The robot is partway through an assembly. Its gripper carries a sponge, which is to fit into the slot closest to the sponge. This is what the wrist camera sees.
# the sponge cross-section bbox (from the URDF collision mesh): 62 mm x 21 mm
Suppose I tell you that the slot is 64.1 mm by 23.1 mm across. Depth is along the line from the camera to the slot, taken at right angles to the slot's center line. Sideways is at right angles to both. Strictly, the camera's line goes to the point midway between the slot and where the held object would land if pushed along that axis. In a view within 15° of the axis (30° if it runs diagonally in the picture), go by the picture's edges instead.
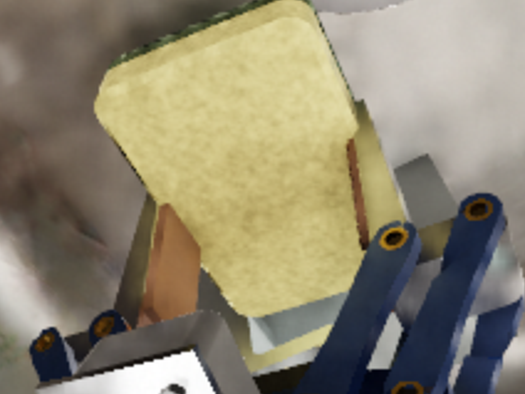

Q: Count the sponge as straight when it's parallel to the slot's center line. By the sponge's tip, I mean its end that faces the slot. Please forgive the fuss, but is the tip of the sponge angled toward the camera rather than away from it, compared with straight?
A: No

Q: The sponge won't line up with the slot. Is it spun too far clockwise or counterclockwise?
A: It's spun 8° too far clockwise.

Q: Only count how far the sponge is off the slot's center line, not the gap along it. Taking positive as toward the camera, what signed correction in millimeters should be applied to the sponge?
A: +6.2 mm

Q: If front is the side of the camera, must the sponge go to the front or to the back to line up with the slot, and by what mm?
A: To the front, 6.2 mm.

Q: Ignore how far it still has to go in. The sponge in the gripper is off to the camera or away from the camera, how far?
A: Away from the camera, 6.2 mm.
